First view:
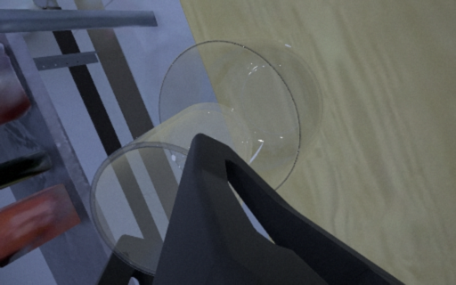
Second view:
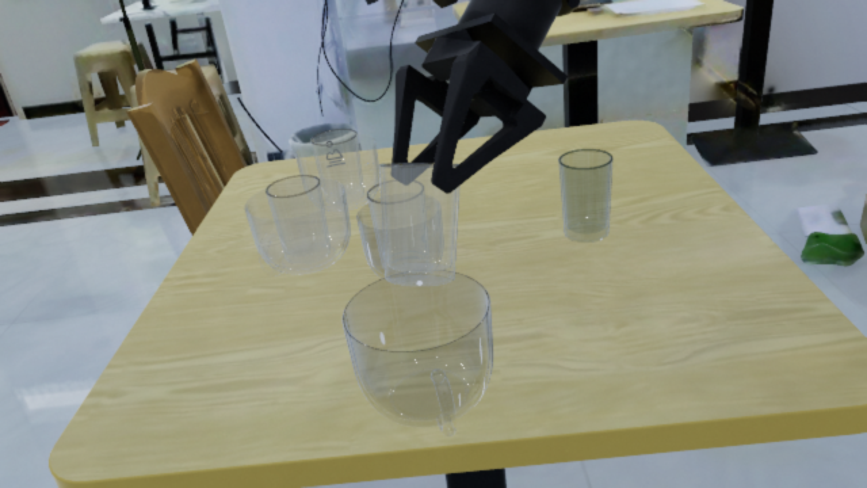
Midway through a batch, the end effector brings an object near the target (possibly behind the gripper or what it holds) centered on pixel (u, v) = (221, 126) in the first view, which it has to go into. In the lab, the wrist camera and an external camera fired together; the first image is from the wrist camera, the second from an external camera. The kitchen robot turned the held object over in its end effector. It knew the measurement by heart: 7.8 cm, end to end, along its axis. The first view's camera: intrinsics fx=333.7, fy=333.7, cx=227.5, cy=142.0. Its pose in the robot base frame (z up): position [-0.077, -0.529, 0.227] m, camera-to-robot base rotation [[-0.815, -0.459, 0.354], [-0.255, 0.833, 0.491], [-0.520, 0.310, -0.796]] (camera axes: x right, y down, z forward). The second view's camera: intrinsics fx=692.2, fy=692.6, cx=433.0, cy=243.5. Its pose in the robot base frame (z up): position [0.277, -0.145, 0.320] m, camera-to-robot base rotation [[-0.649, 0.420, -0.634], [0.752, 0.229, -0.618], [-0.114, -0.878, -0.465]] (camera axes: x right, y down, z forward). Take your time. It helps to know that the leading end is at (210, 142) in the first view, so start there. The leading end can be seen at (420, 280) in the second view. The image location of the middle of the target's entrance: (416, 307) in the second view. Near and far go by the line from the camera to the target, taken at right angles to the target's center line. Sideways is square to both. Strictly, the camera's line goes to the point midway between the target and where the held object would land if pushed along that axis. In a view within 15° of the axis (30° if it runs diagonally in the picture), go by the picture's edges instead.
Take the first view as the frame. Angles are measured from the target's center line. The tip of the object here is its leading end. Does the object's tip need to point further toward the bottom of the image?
Yes
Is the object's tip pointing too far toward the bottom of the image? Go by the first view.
No
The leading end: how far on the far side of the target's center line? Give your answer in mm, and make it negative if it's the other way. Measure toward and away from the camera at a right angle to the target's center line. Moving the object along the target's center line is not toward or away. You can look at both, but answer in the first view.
-2.4
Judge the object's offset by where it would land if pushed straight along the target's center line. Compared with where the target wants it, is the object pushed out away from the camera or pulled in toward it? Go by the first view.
Pulled in
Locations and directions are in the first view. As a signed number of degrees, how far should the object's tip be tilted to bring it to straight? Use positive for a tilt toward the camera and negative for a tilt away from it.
+19.0°
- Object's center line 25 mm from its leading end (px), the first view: (199, 159)
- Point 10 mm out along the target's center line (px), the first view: (212, 131)
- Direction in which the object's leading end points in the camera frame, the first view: [0.18, -0.32, 0.93]
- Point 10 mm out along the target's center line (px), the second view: (414, 294)
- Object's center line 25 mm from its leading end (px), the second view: (420, 243)
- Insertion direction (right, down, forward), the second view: [0.11, 0.88, 0.46]
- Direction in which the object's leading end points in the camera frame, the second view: [0.00, 0.99, 0.13]
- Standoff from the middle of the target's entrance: 18.9 mm
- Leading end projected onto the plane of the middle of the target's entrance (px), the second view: (423, 303)
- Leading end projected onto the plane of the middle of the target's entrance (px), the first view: (228, 133)
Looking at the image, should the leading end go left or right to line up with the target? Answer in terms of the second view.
Left
